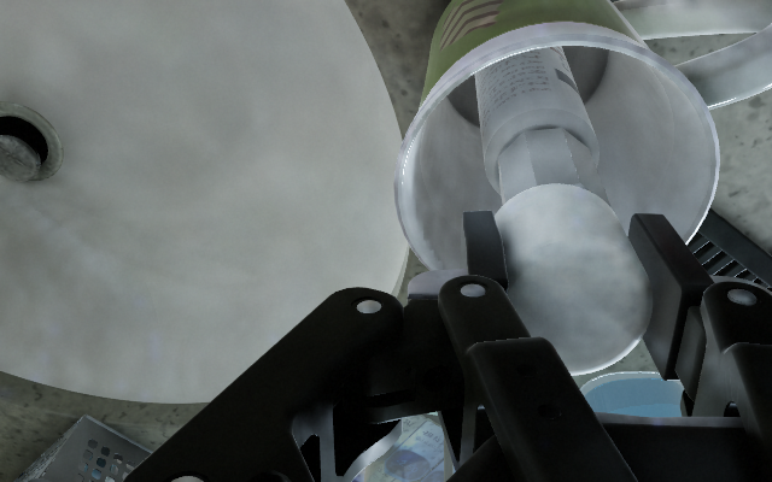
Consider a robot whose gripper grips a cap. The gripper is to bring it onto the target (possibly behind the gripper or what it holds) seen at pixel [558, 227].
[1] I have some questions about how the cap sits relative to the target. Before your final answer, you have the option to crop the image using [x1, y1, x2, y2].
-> [420, 80, 760, 420]
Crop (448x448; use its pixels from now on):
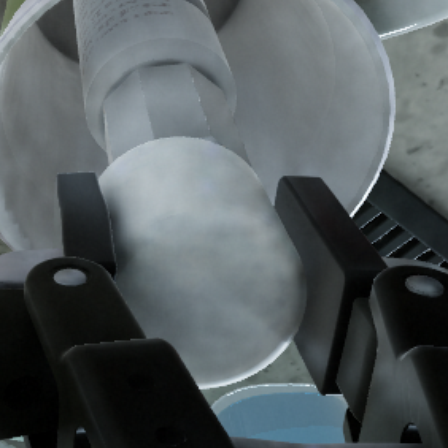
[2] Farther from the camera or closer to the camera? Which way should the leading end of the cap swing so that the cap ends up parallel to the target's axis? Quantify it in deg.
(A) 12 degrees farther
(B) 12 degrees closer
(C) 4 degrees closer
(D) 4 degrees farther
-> B
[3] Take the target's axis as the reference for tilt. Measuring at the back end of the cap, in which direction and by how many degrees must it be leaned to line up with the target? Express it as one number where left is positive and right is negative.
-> +3°
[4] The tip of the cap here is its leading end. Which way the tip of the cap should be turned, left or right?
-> It should be turned to the right.
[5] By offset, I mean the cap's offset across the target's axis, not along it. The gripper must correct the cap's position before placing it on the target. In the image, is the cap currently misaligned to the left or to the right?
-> To the left
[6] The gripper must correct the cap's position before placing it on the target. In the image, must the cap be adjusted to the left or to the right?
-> To the right
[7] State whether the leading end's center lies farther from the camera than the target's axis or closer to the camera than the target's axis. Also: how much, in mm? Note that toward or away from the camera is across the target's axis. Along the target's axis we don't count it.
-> Closer, 5.4 mm
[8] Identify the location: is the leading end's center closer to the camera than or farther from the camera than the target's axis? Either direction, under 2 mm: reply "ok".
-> Closer
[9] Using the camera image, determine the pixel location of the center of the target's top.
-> (183, 194)
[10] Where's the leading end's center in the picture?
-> (173, 218)
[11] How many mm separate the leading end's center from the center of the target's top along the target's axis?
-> 14.2 mm
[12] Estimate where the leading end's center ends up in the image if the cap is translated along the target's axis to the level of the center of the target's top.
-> (163, 177)
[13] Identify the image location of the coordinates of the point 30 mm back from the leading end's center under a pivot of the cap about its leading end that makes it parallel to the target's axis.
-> (198, 324)
